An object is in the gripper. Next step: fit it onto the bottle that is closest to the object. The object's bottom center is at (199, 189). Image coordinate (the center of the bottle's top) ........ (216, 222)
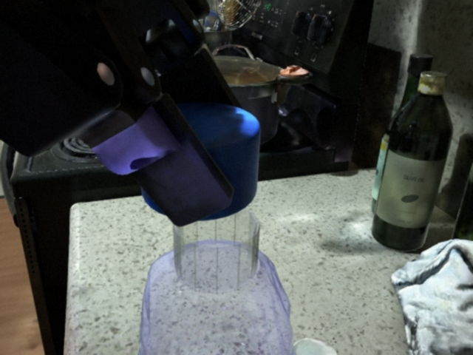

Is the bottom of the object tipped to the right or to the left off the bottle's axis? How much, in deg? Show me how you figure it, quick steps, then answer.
Bottom at (199, 189)
20 mm back along its center line: (198, 140)
If it were straight, that would be at (199, 138)
The difference has a component of 0.4 px to the left
At about 2.9 px/mm, that's 0.4 / 2.9 = 0.1 mm
Its tail end leans asin(0.1 / 20) = 0° that way
Answer: 0°
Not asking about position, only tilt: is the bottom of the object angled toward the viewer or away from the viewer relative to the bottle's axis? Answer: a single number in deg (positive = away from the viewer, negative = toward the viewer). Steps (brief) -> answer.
If it were straight, the object would be seen about 63° from end-on
It's seen about 59° from end-on
Its tail end leans 63 - 59 = 4° toward the viewer, so its bottom points away from the viewer
Answer: 4
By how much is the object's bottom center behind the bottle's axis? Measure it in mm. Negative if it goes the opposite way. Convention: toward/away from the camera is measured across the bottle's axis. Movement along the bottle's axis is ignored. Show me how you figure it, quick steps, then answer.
Bottom at (199, 189), bottle at (216, 222)
Gap along the axis ≈ 22.1 mm
Pushed straight on, it lands at (199, 240)
Its miss has a component of 17.7 px toward the viewer
Scale that way ≈ 1.35 px/mm
Offset = 17.7 / 1.35 = 13.1 mm
Answer: -13.1
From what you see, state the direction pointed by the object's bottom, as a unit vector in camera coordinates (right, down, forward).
[-0.03, 0.87, 0.50]
